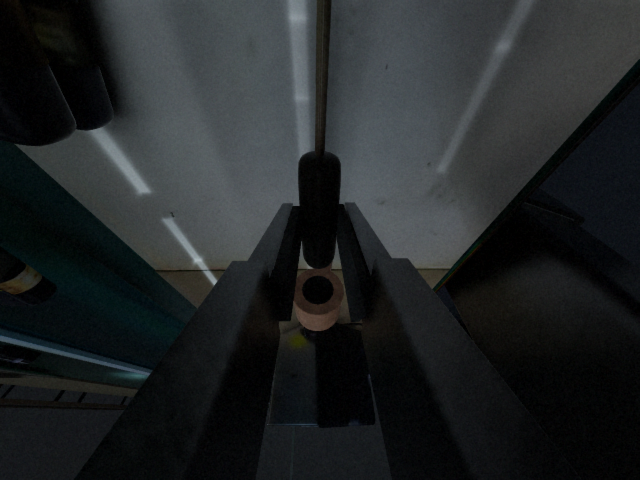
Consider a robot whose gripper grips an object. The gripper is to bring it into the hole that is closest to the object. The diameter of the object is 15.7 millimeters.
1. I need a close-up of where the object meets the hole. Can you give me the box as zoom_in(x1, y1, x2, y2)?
zoom_in(200, 180, 420, 400)
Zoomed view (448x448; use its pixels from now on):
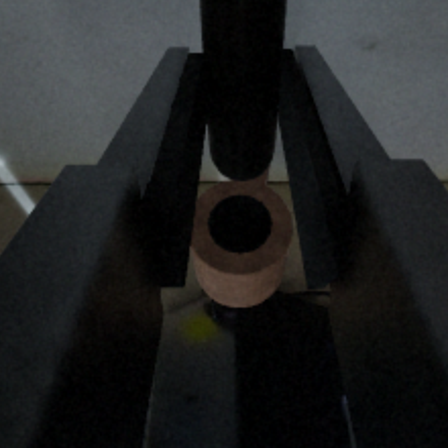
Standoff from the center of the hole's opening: 43.4 mm
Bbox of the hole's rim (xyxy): [210, 196, 270, 251]
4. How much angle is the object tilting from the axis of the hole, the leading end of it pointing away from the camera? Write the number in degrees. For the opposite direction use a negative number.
2
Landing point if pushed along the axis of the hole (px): x=241, y=240
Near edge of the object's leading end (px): x=241, y=184
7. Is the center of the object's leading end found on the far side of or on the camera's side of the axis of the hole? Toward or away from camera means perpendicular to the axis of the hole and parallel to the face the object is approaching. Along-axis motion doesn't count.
Camera's side
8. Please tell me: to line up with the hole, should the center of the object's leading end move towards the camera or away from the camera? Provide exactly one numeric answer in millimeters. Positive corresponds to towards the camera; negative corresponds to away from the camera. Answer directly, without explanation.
-6.7
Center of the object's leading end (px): x=241, y=162
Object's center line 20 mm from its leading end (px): x=242, y=107
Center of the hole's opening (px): x=240, y=222
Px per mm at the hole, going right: 2.9
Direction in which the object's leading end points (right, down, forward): [-0.01, 0.66, 0.75]
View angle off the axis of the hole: 28 degrees
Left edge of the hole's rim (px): x=210, y=222
